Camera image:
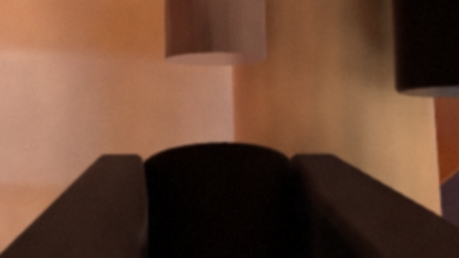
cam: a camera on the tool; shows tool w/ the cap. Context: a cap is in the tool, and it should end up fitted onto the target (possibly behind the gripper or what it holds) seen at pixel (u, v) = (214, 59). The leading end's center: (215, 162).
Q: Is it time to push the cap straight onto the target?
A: Not yet. Tilt the cap's back end 14° to the far side, pivoting on its leading end. Shift the cap 9.5 mm to the far side. Then slide it straight on.
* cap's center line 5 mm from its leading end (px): (218, 214)
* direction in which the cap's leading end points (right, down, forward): [-0.01, -0.88, 0.47]
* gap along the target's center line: 11.3 mm
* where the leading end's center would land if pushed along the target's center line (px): (213, 47)
